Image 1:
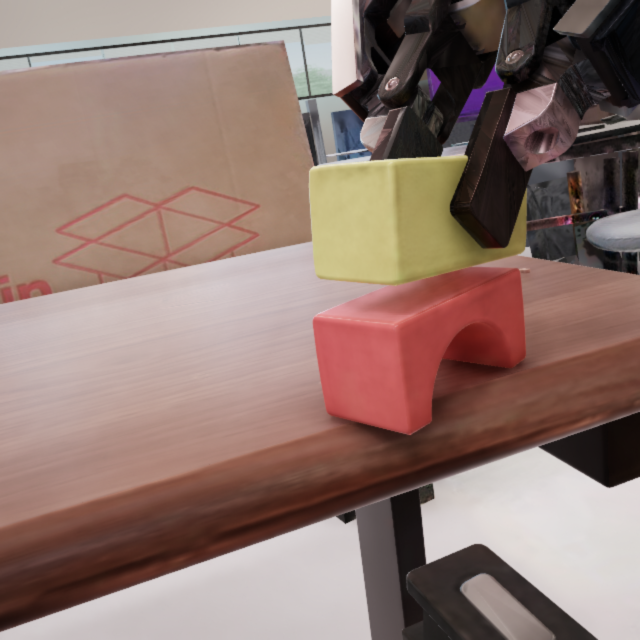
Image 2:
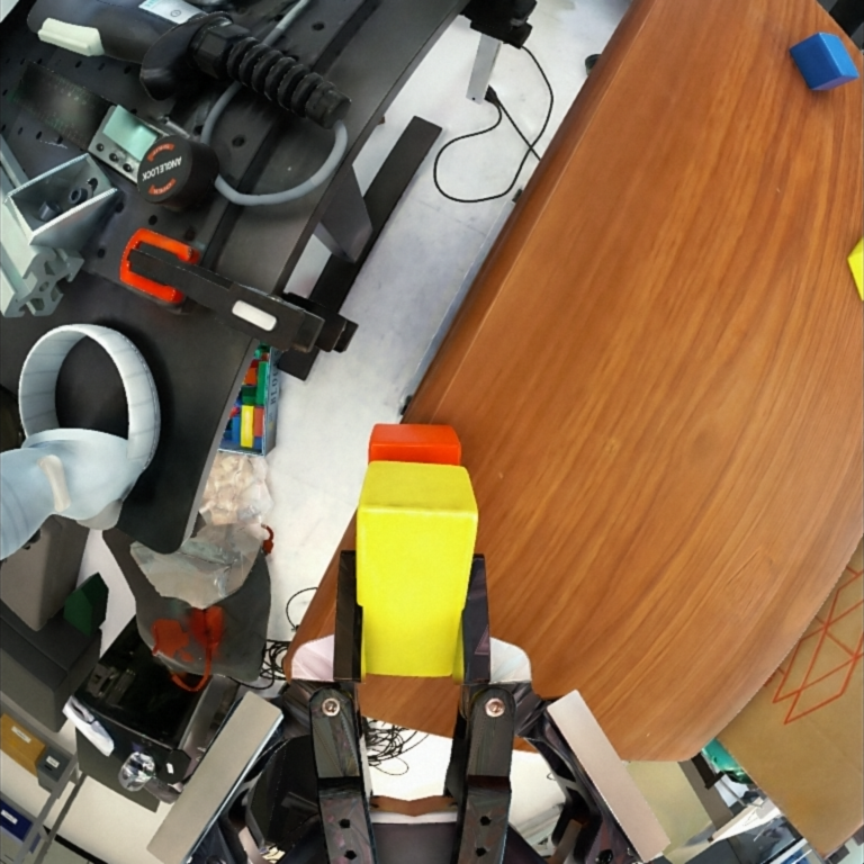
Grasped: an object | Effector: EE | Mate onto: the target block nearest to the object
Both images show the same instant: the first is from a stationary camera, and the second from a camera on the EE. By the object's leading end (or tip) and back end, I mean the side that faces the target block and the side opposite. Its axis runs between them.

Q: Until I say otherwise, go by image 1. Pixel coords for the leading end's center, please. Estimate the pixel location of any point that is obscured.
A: (425, 265)

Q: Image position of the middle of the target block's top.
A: (421, 289)

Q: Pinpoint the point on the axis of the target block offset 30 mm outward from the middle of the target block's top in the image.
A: (409, 181)

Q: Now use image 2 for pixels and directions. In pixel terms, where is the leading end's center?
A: (411, 547)

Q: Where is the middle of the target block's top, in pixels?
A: (411, 530)

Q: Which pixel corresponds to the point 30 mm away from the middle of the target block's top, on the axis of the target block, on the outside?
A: (414, 579)

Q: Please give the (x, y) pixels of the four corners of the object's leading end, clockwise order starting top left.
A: (368, 458), (467, 464), (447, 616), (366, 613)

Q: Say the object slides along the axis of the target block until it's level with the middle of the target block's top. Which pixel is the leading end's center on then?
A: (411, 538)

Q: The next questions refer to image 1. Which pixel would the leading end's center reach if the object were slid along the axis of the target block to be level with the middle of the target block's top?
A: (428, 286)

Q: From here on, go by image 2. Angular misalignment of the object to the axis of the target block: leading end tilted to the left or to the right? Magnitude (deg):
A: 1° right

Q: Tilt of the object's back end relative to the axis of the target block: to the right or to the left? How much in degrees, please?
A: 1° left

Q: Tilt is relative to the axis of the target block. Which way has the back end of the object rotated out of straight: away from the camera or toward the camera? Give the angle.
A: Away from the camera, 5°

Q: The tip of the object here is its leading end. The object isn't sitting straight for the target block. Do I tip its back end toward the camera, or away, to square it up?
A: Toward

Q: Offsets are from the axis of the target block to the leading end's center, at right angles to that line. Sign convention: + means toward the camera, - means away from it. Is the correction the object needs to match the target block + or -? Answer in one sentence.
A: The correction is +.

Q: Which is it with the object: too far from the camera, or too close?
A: Too far from the camera, 3 mm.
